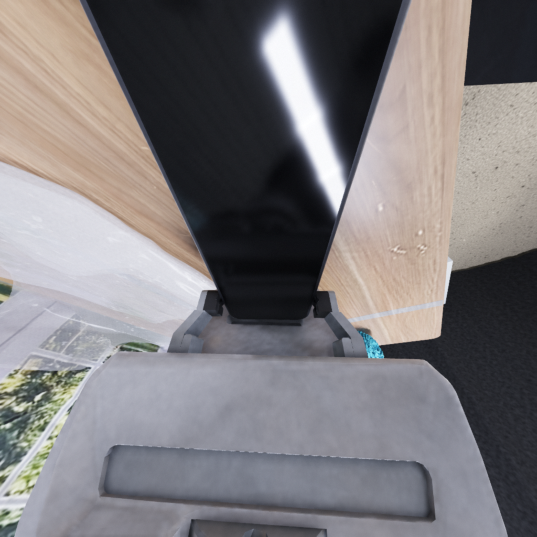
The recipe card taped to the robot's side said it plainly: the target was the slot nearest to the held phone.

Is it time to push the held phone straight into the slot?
No. Move the held phone 5.1 mm left and 2.1 mm closer to the camera. Then slide it straight in.
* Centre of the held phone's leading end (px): (268, 316)
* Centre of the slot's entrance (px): (264, 319)
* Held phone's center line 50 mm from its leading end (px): (266, 286)
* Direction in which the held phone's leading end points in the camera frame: [0.04, 0.68, 0.74]
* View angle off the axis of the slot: 25°
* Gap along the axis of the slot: 2.0 mm
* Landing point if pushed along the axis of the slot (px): (269, 317)
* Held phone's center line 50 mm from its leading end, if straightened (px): (265, 286)
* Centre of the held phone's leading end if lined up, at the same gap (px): (264, 319)
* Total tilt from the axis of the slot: 1°
